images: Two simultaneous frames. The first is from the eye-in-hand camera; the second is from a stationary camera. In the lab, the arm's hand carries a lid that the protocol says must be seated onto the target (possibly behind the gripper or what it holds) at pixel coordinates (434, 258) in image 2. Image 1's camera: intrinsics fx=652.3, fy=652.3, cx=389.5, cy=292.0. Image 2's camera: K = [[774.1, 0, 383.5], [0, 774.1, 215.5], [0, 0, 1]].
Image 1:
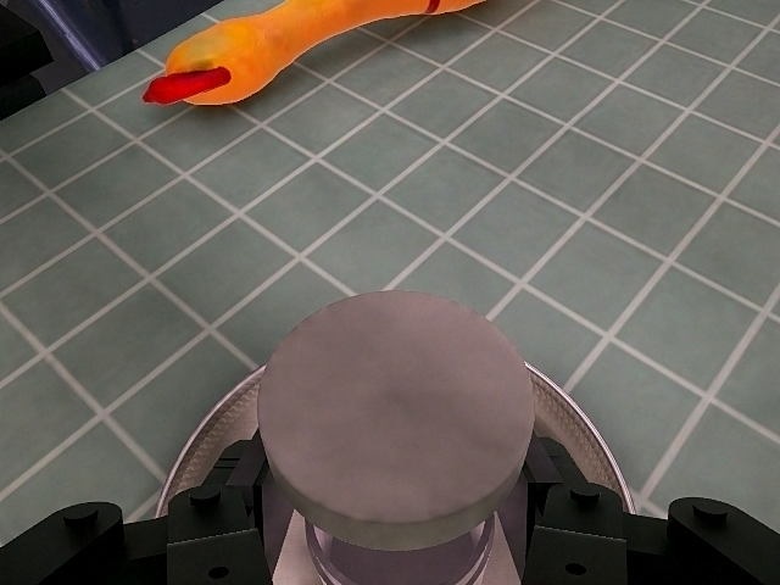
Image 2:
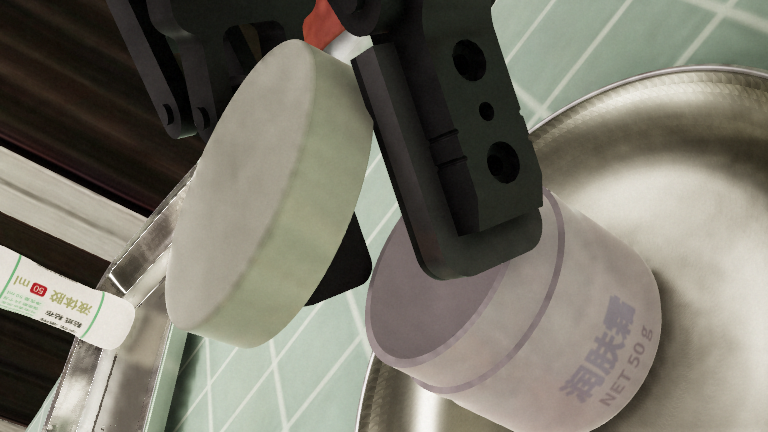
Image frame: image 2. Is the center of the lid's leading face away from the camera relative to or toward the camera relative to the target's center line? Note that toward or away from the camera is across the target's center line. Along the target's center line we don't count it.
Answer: toward
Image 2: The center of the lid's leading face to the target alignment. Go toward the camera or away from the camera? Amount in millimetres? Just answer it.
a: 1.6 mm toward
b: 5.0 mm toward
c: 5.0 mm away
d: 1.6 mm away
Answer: d
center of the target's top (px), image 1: (398, 500)
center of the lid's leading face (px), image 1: (395, 421)
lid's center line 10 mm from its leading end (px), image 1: (395, 393)
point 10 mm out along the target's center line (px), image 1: (397, 484)
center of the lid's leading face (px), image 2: (289, 203)
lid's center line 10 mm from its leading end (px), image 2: (238, 182)
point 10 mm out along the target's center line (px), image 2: (395, 236)
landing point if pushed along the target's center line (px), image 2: (428, 279)
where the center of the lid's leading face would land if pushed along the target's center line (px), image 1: (398, 482)
